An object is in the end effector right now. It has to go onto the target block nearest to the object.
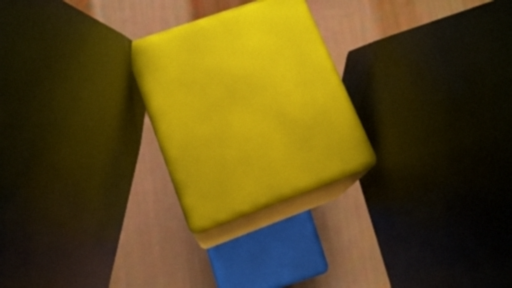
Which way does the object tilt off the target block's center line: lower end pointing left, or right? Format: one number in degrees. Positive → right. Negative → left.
0
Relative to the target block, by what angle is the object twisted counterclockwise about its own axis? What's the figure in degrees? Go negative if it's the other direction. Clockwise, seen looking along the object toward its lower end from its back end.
+4
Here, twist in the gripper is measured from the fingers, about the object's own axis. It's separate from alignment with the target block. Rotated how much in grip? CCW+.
+21°
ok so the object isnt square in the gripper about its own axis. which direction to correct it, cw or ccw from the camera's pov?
cw
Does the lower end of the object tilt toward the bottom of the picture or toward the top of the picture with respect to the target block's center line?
down
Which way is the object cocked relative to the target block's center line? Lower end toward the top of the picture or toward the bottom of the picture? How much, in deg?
down, 5°
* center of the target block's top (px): [241, 172]
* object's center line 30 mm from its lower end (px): [248, 103]
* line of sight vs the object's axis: 15°
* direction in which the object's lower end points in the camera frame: [-0.04, 0.26, 0.96]
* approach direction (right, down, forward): [-0.04, 0.18, 0.98]
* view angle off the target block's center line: 7°
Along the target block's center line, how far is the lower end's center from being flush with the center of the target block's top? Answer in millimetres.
Can't tell exactly from nearly end-on: about 24 to 40 mm. A side view would settle it.
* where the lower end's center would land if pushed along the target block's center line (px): [242, 171]
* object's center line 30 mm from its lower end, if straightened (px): [248, 119]
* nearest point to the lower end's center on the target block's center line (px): [243, 151]
